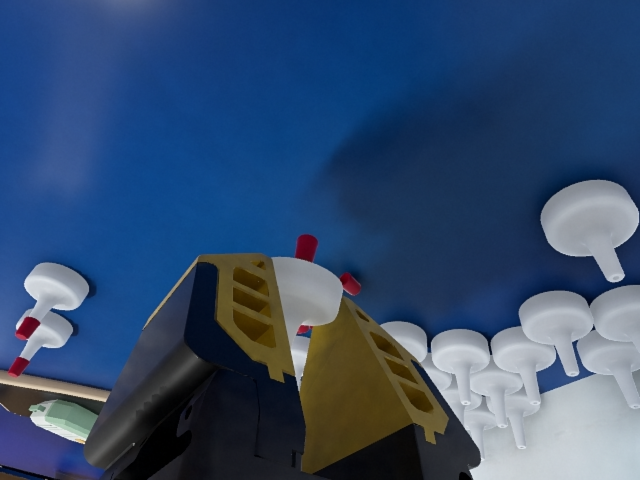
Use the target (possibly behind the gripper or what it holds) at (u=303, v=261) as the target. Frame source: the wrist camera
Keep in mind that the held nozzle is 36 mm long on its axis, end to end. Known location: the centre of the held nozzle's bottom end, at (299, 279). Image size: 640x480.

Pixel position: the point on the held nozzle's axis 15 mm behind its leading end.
(288, 318)
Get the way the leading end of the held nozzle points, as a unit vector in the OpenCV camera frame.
[0.23, -0.83, 0.50]
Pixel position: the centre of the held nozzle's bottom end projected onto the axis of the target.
(300, 276)
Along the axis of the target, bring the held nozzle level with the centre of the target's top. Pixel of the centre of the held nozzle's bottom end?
(302, 265)
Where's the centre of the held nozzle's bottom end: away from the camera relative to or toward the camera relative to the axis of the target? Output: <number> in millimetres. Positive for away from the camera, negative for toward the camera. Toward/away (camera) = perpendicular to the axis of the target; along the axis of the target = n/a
2.0
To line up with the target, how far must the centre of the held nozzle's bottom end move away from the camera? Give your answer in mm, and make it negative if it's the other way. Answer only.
-2.0
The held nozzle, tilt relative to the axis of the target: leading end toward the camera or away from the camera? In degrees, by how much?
toward, 14.7 degrees
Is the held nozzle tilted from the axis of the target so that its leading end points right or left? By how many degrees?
right, 3.9 degrees
